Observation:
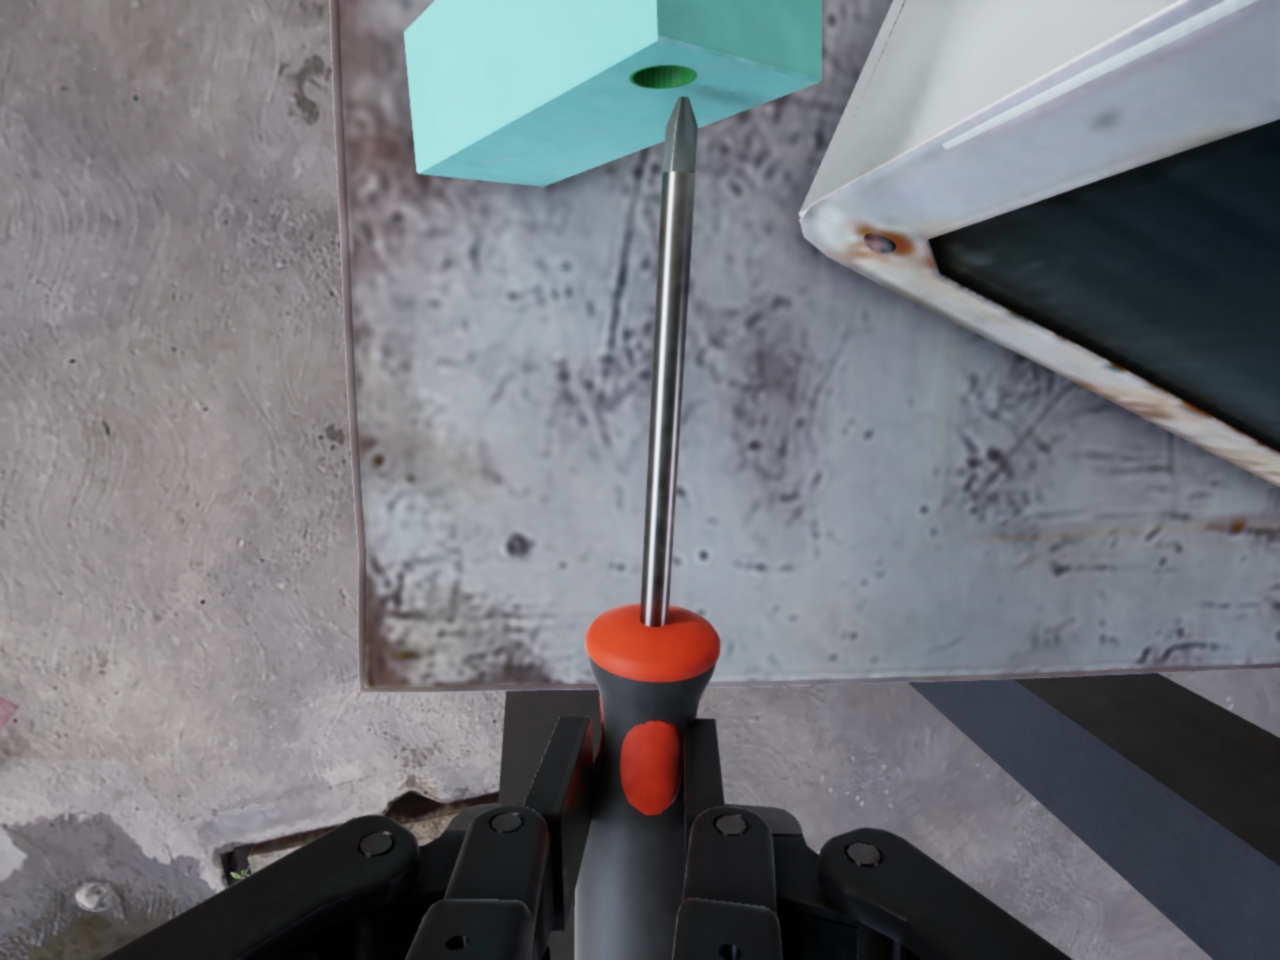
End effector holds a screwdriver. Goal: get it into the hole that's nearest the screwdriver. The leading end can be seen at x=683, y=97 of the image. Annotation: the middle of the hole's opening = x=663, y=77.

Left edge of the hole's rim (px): x=632, y=79
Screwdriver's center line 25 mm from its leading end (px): x=674, y=252
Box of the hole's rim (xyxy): [632, 66, 694, 87]
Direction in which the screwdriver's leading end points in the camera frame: [0.05, -0.96, -0.27]
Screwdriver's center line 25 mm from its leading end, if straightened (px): x=687, y=252
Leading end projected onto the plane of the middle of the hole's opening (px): x=683, y=82
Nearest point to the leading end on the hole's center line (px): x=663, y=92
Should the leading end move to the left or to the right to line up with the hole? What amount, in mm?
3.3 mm left
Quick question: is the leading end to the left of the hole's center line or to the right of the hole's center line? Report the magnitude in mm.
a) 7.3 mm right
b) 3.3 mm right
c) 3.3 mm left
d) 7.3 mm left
b
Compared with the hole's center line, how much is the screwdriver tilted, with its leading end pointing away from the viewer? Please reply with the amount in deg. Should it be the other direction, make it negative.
-4
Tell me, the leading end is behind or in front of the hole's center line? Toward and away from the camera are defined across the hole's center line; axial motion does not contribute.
Behind
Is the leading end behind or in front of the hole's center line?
Behind
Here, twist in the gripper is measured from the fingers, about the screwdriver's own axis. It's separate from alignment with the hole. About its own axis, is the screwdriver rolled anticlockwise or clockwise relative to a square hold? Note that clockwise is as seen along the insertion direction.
Clockwise
